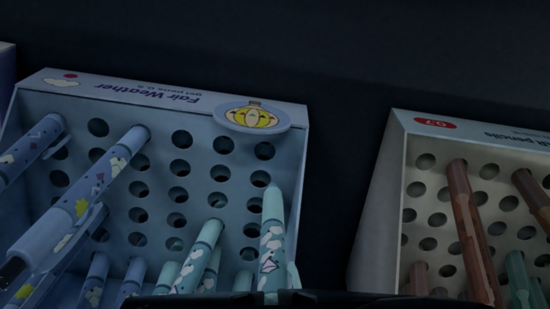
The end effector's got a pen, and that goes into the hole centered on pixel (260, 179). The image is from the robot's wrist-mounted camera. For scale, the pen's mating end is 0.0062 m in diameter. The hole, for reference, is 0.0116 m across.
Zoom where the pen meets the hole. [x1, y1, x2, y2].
[230, 150, 330, 250]
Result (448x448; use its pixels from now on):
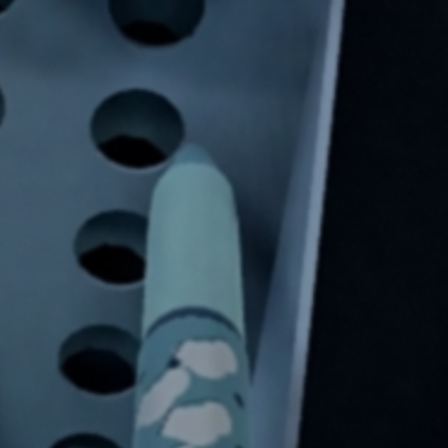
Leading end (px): [193, 151]
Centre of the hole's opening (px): [137, 131]
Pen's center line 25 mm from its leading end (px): [193, 241]
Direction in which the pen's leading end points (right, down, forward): [-0.01, -0.34, 0.94]
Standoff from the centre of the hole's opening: 1.7 mm
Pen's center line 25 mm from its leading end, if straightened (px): [191, 259]
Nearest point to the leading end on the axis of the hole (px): [136, 137]
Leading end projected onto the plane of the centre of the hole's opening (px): [193, 144]

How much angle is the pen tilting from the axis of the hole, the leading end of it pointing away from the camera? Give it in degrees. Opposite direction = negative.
5

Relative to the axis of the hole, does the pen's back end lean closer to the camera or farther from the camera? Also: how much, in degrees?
5° closer

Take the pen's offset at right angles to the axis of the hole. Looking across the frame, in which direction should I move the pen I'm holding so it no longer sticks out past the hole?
To the left.

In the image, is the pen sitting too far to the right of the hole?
Yes

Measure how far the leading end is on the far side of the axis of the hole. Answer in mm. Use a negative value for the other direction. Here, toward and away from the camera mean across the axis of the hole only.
1.6

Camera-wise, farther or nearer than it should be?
Farther

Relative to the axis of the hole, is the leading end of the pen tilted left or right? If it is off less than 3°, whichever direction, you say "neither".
neither
